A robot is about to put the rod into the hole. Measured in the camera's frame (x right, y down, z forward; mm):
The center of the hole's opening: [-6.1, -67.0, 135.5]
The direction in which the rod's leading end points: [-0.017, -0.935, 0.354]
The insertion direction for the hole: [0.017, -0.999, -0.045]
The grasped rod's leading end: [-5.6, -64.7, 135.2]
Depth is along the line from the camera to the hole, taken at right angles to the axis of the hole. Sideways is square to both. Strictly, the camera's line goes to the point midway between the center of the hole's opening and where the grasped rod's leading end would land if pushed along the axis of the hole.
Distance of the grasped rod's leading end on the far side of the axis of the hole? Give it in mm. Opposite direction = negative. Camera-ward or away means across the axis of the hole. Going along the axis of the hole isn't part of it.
-0.4
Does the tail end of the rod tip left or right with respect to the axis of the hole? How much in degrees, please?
1 degree right
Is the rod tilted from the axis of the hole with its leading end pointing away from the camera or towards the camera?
away
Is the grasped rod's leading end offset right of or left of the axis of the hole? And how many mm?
0.5 mm right
